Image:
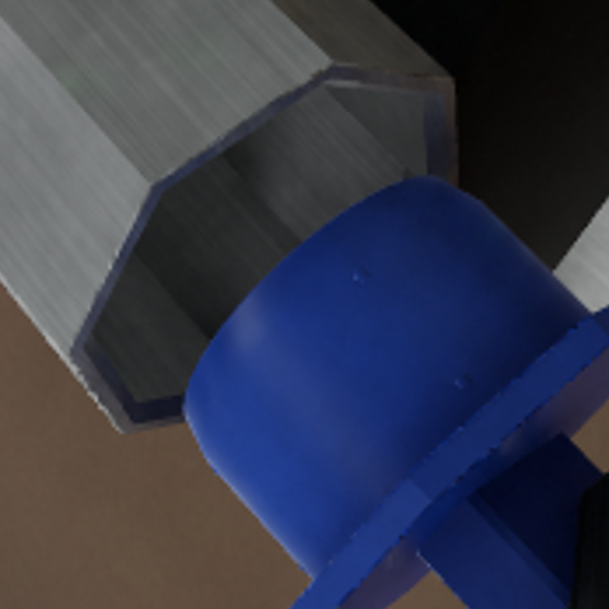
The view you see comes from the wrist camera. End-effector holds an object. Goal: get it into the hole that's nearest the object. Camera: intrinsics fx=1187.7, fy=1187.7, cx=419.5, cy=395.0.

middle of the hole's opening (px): [285, 263]
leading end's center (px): [320, 305]
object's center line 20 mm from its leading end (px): [423, 414]
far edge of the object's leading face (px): [351, 339]
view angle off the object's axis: 73 degrees
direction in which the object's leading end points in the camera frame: [-0.68, -0.71, 0.19]
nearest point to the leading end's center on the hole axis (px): [307, 288]

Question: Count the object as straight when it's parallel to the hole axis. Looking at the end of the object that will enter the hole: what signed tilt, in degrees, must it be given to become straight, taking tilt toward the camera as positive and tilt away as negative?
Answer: -9°

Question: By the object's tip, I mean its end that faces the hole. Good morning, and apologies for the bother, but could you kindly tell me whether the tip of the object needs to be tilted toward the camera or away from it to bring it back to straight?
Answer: Away

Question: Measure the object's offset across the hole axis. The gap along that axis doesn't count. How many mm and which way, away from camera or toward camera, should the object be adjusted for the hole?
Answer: 6 mm toward the camera.

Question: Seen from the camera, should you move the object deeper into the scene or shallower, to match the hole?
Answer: Shallower
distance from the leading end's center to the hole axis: 6 mm
